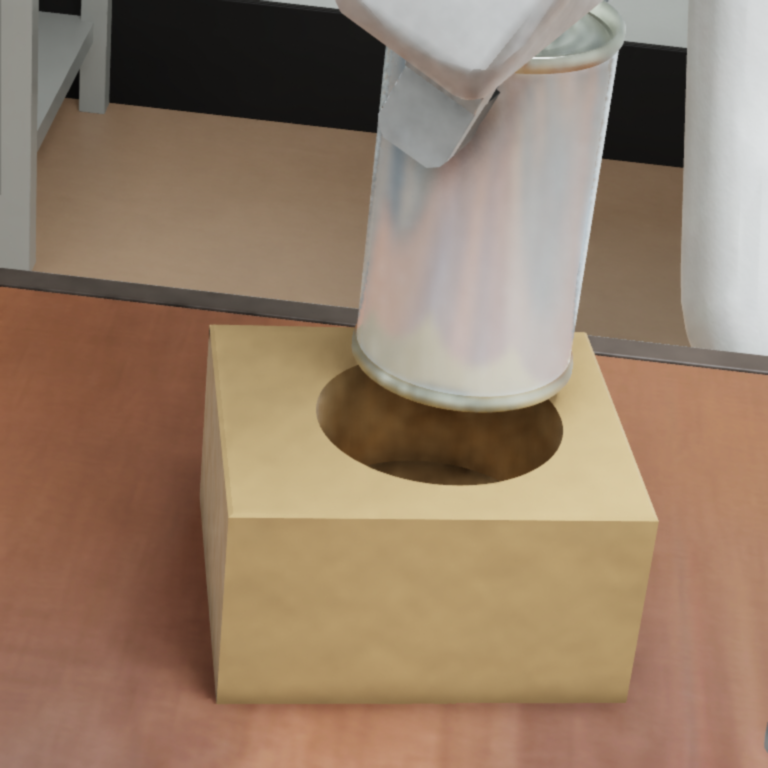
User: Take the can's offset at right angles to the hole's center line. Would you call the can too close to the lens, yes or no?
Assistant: No
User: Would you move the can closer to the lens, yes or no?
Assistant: Yes
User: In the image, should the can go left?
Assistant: Yes
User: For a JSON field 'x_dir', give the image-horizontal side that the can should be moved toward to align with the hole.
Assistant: left
